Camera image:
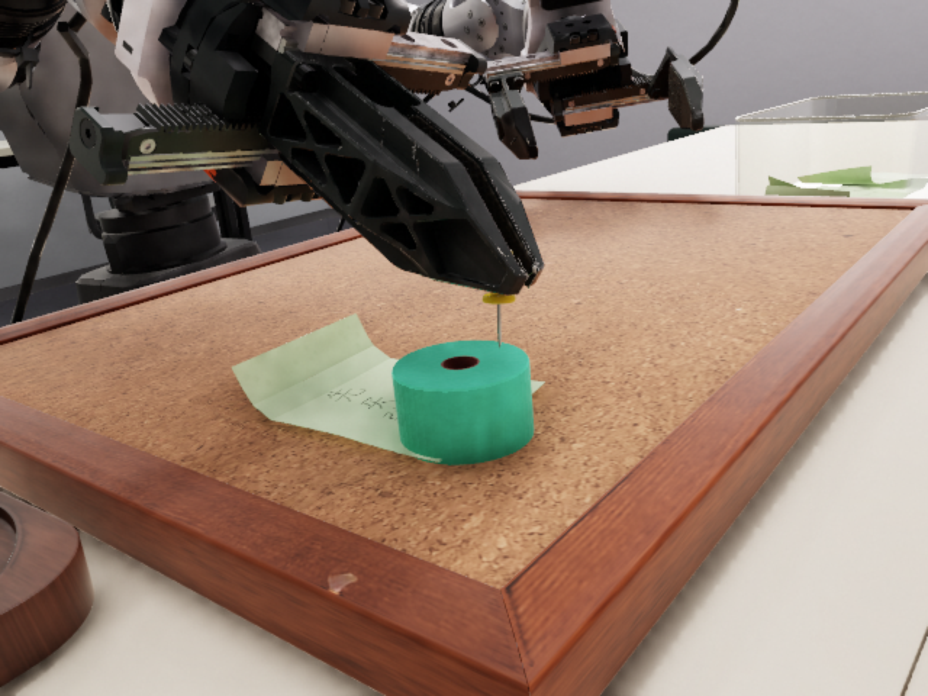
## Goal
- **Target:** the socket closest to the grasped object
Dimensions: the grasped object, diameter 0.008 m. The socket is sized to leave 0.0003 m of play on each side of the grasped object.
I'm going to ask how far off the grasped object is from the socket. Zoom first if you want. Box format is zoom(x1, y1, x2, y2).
zoom(410, 240, 620, 450)
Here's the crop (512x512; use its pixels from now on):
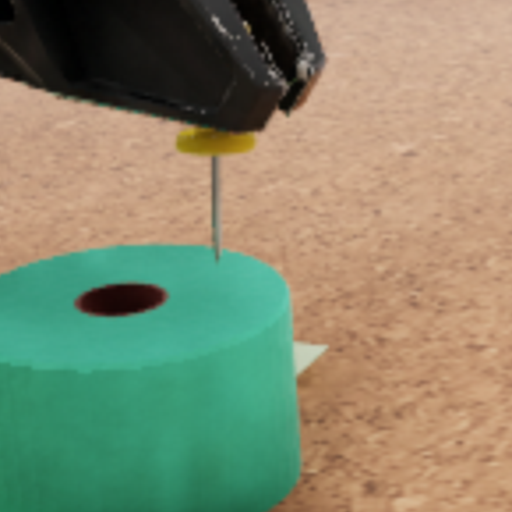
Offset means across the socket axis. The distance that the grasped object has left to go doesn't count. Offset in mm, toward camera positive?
2 mm
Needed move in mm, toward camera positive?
-2 mm
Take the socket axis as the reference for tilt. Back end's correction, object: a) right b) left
b
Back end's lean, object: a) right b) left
a
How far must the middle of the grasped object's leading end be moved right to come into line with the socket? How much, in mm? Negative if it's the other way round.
-10
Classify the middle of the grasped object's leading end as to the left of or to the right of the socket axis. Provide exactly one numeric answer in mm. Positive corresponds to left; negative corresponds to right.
-10
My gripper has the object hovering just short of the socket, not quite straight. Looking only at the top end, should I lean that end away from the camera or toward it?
Toward the camera.
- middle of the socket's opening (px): (121, 299)
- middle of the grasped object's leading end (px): (217, 264)
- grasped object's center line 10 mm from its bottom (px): (216, 163)
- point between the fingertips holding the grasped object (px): (283, 97)
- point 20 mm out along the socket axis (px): (102, 105)
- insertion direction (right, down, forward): [0.09, 0.94, 0.33]
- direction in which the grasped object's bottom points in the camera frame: [0.03, 0.98, 0.18]
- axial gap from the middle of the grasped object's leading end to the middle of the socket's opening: 3 mm
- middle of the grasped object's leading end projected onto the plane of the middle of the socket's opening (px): (220, 296)
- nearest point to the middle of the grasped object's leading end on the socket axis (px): (118, 267)
